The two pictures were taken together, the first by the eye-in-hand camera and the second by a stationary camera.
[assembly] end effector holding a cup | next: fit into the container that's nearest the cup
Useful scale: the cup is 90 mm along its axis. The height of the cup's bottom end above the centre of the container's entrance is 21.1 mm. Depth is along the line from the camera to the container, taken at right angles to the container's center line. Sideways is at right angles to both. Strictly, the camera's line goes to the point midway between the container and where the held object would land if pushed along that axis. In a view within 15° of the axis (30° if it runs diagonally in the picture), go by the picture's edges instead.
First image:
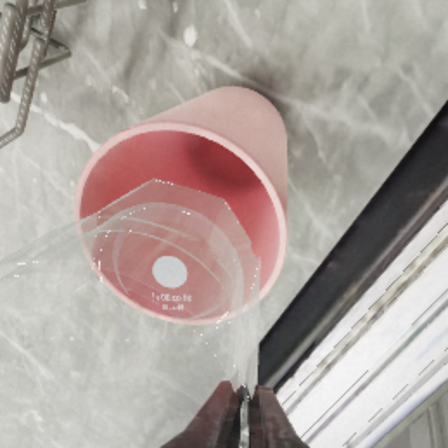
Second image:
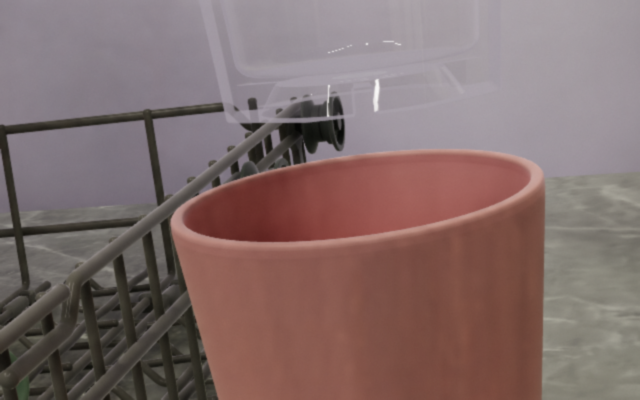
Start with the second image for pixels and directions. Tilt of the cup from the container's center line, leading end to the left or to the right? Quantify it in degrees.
Left, 1 degree

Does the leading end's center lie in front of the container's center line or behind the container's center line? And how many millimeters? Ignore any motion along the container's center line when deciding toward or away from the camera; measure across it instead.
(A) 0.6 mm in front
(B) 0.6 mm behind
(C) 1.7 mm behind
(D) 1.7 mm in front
D

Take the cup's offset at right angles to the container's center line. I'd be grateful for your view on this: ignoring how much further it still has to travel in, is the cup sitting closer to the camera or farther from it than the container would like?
closer

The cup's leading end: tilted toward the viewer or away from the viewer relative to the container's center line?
Toward
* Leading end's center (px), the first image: (174, 265)
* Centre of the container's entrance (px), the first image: (178, 234)
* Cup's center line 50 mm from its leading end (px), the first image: (134, 333)
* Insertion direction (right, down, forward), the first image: [0.16, -0.55, 0.82]
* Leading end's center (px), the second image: (362, 102)
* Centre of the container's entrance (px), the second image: (355, 191)
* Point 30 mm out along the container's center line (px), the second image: (339, 65)
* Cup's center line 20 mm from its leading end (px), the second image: (352, 15)
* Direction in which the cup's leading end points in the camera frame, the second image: [0.12, 0.98, 0.16]
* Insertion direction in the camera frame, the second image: [0.13, 0.97, 0.23]
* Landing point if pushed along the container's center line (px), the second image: (374, 190)
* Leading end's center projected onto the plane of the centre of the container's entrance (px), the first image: (187, 240)
